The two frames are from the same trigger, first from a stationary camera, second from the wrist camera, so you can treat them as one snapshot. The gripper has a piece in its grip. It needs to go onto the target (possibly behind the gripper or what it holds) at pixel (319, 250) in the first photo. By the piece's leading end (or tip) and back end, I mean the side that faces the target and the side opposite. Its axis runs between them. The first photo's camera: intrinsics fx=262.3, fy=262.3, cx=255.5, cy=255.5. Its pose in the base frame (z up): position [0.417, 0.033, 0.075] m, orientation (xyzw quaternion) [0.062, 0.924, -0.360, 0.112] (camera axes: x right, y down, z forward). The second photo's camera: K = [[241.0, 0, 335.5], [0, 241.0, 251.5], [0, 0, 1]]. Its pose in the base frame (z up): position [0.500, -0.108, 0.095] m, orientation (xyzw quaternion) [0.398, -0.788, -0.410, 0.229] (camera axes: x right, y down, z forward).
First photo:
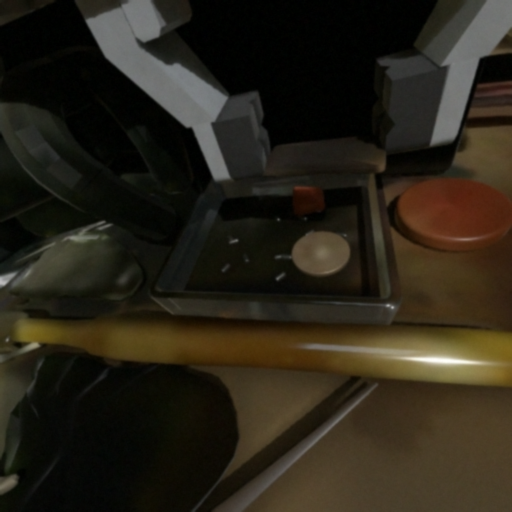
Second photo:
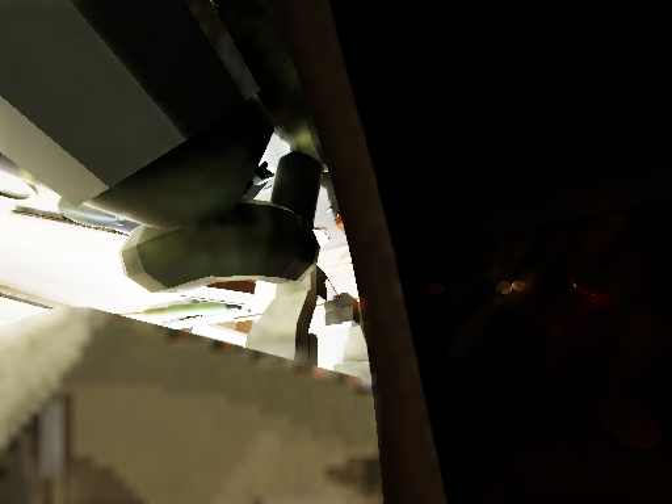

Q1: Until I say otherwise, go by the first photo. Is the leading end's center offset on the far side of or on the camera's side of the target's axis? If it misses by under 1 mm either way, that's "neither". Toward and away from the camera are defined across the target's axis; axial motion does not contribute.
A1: Far side

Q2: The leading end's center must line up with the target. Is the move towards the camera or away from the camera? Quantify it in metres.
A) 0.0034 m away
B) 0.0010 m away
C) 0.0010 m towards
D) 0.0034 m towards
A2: D

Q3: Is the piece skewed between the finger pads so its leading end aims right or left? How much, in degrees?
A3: Hard to tell from this view: probably between 6° left and 24° right. A closer look or another angle would help.
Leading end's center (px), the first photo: [321, 160]
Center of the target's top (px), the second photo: [311, 239]
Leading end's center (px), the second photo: [318, 287]
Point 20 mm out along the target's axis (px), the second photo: [310, 267]
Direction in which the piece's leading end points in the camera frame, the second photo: [-0.06, -0.82, 0.57]
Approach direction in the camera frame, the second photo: [-0.03, -0.83, 0.56]
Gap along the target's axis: 0.0320 m
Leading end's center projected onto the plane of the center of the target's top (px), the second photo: [318, 240]
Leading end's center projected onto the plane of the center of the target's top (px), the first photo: [327, 242]

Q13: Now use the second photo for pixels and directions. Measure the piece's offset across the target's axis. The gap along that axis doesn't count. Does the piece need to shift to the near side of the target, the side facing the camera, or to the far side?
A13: near
